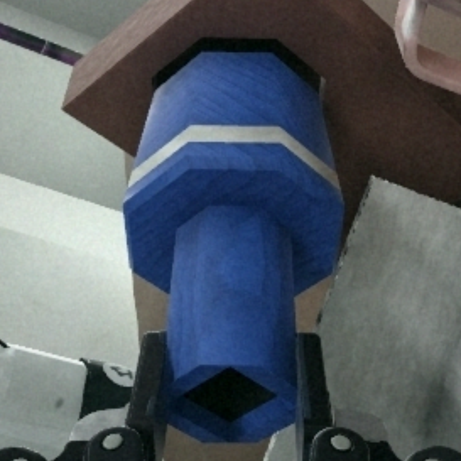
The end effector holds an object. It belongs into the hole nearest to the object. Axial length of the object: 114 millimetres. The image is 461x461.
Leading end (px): (236, 117)
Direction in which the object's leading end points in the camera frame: [-0.01, -0.56, 0.83]
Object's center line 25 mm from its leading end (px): (235, 163)
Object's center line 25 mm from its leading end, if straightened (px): (235, 167)
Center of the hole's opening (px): (238, 105)

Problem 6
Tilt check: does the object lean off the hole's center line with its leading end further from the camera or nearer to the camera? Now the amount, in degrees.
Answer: 5 deg further

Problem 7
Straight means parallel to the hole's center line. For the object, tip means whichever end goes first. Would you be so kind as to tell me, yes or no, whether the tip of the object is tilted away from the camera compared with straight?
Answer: Yes
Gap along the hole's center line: 3 mm
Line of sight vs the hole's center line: 42 deg
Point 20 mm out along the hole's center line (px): (237, 143)

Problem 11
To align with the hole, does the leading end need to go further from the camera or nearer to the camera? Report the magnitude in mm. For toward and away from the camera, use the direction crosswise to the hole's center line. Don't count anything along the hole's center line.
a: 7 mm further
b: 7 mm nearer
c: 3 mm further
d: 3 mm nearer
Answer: d

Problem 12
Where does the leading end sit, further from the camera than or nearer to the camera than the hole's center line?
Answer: Further
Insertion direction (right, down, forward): [-0.01, -0.63, 0.78]
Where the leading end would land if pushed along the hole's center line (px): (236, 111)
